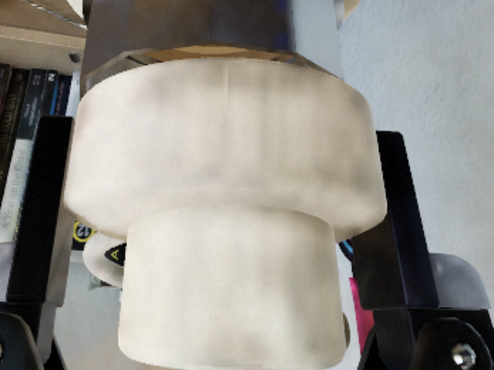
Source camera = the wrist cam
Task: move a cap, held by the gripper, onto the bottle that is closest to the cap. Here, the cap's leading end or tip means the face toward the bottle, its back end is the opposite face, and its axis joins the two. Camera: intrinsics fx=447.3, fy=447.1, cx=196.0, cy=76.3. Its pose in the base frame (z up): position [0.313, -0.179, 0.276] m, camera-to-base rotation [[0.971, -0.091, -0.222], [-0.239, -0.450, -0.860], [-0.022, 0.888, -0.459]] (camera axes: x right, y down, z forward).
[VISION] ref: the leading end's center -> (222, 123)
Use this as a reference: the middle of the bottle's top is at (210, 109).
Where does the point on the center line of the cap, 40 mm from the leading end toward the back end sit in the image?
(221, 302)
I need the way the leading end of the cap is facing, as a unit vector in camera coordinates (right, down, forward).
[0.03, -0.90, 0.44]
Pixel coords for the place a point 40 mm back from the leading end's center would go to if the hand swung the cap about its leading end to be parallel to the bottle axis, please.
(223, 302)
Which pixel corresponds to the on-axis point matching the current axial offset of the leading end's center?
(210, 115)
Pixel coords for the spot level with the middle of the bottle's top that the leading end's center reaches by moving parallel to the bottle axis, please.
(222, 117)
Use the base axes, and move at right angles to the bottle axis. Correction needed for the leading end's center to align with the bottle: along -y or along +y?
+y
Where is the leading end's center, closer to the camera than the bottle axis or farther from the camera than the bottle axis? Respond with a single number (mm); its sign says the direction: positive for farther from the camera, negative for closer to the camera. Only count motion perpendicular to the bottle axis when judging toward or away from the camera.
5.3
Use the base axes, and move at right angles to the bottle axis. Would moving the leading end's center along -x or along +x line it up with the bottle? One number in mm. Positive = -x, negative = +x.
1.8
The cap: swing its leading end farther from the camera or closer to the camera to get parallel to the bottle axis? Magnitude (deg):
farther, 1°
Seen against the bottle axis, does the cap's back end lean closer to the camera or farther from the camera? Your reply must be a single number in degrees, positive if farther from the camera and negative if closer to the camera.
1
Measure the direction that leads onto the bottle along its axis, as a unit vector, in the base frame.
[0.00, 0.00, -1.00]
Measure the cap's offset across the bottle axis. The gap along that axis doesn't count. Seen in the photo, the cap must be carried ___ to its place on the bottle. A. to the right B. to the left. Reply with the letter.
B
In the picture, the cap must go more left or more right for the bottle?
More left
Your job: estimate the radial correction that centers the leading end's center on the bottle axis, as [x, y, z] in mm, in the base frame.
[-1.8, 5.8, 0.0]
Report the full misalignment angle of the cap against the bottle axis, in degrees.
1°
